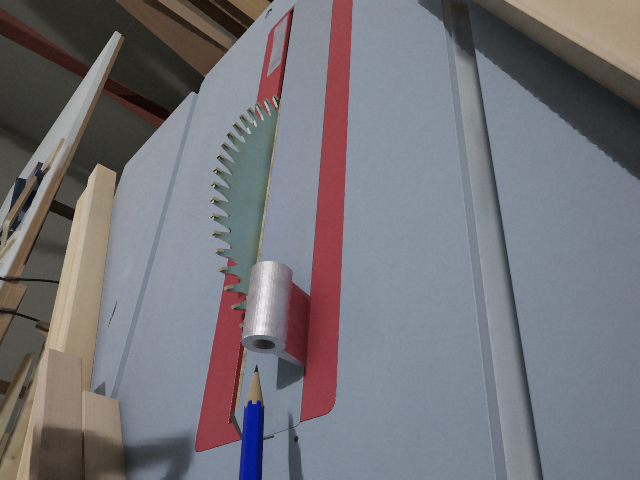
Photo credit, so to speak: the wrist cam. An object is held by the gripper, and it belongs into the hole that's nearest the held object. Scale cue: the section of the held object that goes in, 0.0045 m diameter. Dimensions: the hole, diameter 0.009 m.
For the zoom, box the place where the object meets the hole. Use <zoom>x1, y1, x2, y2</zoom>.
<zoom>190, 320, 320, 450</zoom>
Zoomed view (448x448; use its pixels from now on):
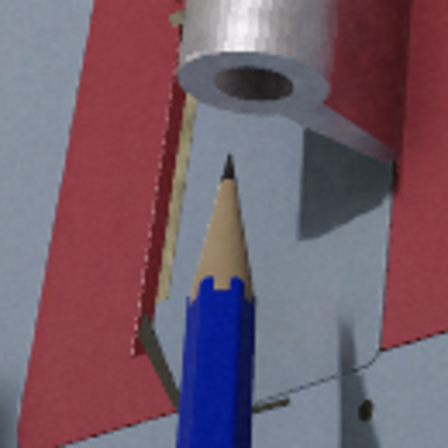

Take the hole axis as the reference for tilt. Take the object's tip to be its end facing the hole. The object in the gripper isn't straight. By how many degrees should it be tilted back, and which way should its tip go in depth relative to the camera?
24.6°, tip toward the camera

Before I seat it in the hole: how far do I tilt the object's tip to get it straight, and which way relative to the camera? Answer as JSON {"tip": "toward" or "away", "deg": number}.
{"tip": "toward", "deg": 24.6}

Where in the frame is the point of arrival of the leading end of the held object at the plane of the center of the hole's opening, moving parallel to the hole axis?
(240, 66)

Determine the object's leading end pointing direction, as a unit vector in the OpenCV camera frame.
[-0.06, -0.51, 0.86]

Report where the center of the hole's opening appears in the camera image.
(253, 84)

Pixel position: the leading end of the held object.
(229, 154)

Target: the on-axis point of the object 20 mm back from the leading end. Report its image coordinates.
(221, 300)

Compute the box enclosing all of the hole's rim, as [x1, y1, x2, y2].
[213, 66, 293, 101]

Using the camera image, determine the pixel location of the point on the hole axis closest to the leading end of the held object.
(243, 171)

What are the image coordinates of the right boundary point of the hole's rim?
(294, 88)

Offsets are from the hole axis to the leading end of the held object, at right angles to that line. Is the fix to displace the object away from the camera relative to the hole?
Yes

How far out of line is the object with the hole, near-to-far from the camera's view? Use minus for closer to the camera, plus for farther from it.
-4.2 mm

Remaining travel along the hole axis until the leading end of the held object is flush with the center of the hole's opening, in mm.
10.1 mm

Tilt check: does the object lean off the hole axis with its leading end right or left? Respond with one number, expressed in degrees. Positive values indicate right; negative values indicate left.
-2.8

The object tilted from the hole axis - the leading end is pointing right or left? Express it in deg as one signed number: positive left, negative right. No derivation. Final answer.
2.8
